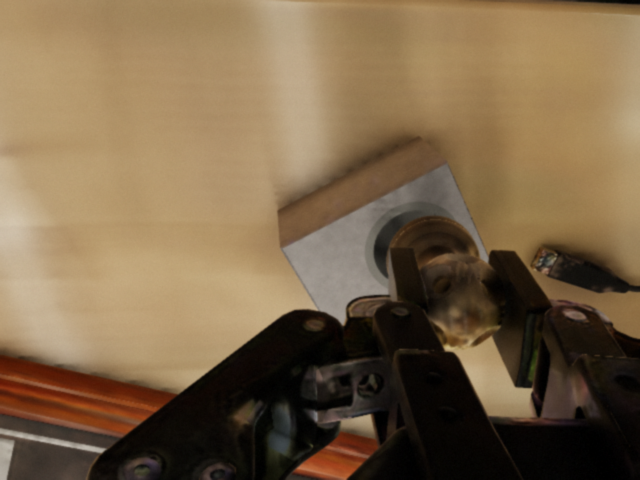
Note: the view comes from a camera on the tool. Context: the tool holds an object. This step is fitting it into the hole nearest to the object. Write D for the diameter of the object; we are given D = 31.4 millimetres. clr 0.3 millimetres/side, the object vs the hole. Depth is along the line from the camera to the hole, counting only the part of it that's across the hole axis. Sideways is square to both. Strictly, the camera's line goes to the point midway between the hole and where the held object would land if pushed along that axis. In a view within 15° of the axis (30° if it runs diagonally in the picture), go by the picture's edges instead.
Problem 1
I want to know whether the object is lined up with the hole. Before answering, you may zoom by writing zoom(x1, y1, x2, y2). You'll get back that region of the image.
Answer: zoom(290, 100, 640, 450)
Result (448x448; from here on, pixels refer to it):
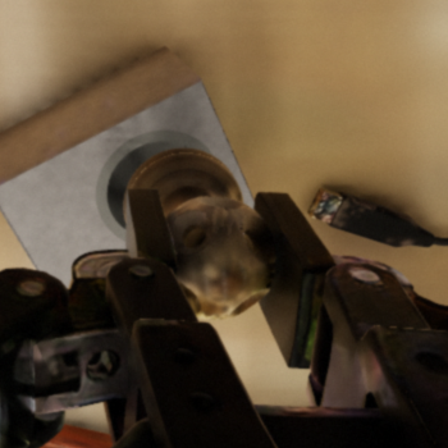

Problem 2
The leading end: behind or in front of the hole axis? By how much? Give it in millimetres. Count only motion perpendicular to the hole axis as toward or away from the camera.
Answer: in front, 6 mm

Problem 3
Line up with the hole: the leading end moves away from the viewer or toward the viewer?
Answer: away

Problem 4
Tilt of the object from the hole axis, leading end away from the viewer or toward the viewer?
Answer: away

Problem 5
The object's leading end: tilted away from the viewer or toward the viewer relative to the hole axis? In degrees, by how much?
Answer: away, 13.3 degrees

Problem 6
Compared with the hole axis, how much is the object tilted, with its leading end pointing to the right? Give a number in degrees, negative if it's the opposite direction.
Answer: 0.6

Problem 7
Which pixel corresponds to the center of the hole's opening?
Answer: (158, 190)

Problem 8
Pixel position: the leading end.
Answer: (181, 205)

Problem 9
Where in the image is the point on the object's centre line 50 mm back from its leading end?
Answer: (217, 265)

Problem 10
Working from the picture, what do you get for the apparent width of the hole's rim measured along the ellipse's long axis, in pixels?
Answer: 106 px

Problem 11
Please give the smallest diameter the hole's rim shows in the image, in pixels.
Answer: 93 px

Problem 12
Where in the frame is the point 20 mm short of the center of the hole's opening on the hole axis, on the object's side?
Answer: (175, 219)

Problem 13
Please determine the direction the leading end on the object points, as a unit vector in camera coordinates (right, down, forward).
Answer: [0.04, -0.21, 0.98]

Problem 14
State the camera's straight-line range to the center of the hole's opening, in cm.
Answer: 22.9 cm

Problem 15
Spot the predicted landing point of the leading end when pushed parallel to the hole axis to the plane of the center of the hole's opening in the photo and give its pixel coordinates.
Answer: (158, 169)

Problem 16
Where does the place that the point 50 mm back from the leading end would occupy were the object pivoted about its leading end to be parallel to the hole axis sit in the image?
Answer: (245, 306)

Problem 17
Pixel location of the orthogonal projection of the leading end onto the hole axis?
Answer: (181, 228)
